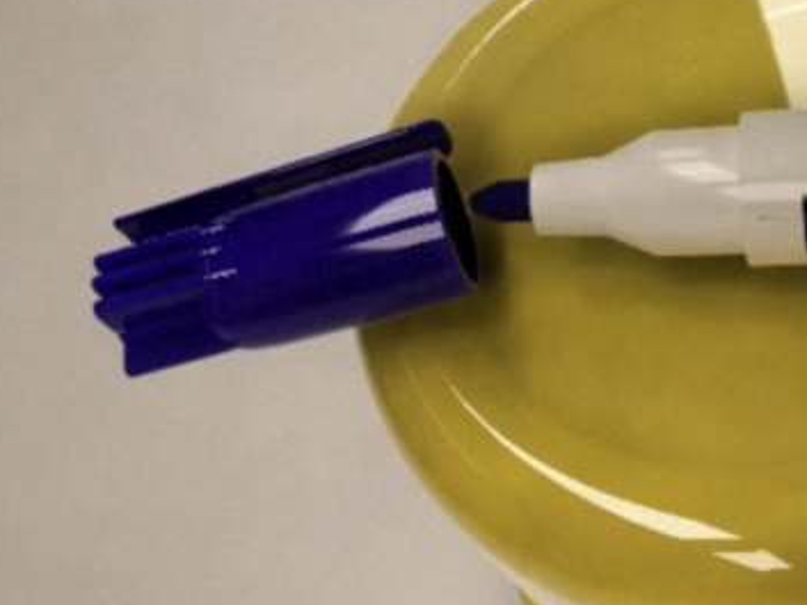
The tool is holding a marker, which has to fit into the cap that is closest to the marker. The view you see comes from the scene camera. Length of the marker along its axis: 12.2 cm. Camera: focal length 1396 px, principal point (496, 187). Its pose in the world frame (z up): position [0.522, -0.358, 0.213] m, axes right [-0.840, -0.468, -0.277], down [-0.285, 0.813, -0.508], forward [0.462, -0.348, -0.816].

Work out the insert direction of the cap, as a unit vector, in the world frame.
[0.79, 0.62, 0.01]
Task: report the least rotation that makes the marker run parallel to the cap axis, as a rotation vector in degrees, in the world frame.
[-1, 1, 15]
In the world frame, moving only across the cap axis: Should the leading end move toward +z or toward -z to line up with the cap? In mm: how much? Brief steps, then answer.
Move toward the bottom of the picture ≈ 1.5 mm, along [-0.51, 0.66, -0.56]
Move further from the camera ≈ -0.6 mm, along [0.35, -0.43, -0.83]
z: 1.5 × -0.56 + -0.6 × -0.83 = -0.3 mm
Answer: -z, 0.3 mm
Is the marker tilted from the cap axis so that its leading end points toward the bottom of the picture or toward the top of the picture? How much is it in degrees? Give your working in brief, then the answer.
Leading end at (468, 203)
30 mm back along its center line: (762, 188)
If it were straight, that would be at (751, 122)
The difference has a component of 65.5 px toward the bottom of the picture
At about 10.1 px/mm, that's 65.5 / 10.1 = 6.5 mm
Its back end leans asin(6.5 / 30) = 13° that way, so its leading end points toward the top of the picture
Answer: Up, 13 degrees
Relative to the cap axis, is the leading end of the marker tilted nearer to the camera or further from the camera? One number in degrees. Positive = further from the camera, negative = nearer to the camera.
+8
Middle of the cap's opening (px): (457, 220)
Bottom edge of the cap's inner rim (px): (475, 282)
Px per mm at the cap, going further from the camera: 1.7
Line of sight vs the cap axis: 80 degrees
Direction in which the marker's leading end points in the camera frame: [-0.96, 0.05, 0.27]
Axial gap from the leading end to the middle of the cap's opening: 1.4 mm
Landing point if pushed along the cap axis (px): (455, 206)
